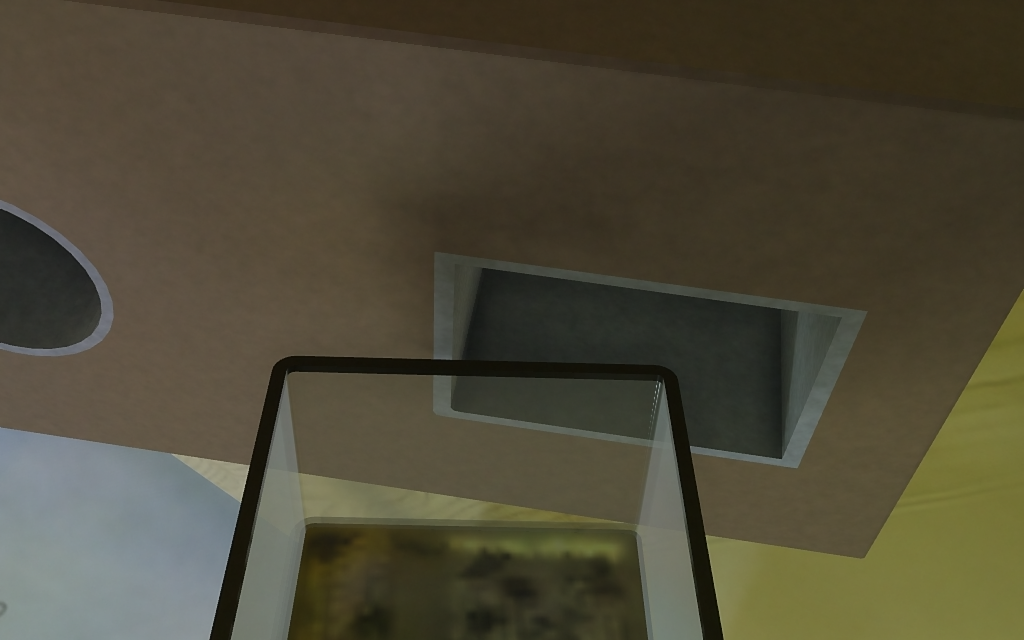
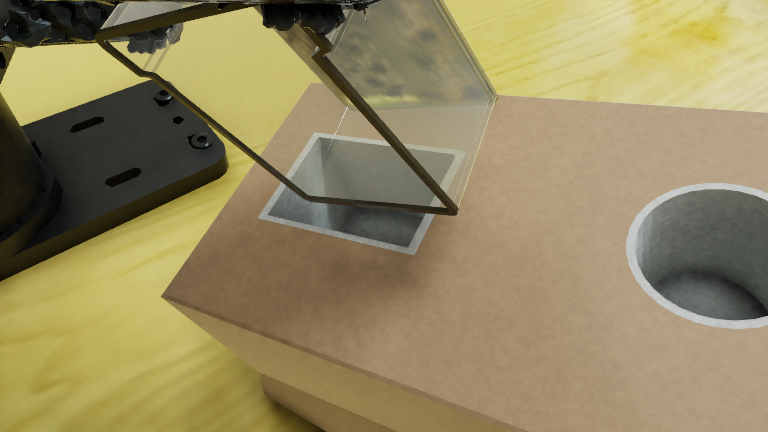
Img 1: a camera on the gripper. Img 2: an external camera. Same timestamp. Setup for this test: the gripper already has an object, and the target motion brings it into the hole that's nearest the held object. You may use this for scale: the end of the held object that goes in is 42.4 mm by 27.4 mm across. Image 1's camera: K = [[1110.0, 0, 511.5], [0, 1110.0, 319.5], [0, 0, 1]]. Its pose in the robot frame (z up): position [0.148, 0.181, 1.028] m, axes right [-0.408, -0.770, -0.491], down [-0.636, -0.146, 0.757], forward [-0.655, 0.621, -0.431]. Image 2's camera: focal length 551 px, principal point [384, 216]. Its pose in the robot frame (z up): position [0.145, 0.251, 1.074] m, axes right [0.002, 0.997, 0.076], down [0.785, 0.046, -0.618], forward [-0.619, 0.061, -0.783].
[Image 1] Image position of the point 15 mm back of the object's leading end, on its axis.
[468, 553]
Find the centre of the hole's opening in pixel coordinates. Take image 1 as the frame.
[628, 368]
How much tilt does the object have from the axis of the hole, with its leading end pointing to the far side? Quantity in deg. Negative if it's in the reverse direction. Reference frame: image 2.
1
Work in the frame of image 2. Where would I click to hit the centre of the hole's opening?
[358, 185]
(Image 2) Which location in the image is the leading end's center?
[399, 155]
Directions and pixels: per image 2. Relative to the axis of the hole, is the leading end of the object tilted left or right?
right
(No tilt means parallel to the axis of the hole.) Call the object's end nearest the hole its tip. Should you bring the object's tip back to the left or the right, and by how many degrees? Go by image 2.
The left, 13°
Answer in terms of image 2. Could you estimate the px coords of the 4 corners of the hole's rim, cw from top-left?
[318, 136], [455, 154], [409, 248], [267, 215]
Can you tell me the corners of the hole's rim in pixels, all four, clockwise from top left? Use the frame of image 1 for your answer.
[450, 263], [842, 317], [783, 459], [451, 410]
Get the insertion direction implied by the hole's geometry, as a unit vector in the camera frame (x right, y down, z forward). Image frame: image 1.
[0.15, -0.75, 0.64]
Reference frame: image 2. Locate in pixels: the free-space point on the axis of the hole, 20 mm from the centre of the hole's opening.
[327, 130]
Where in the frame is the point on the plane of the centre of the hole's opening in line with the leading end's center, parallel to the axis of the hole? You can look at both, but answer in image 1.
[491, 352]
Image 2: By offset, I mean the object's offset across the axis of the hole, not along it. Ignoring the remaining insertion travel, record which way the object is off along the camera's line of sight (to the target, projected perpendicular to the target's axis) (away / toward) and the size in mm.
Toward, 11.6 mm
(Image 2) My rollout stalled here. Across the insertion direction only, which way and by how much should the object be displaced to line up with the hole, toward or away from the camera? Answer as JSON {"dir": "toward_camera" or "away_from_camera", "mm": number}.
{"dir": "away_from_camera", "mm": 11.6}
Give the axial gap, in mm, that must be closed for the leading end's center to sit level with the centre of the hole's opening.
13.8 mm
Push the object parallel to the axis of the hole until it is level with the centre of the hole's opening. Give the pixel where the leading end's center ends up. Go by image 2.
[416, 193]
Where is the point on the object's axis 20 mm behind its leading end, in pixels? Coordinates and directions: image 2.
[349, 99]
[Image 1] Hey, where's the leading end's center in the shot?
[471, 446]
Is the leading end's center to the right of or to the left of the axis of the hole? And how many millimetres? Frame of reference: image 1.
16.6 mm left
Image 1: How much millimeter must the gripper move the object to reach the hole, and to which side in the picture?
16.6 mm to the right
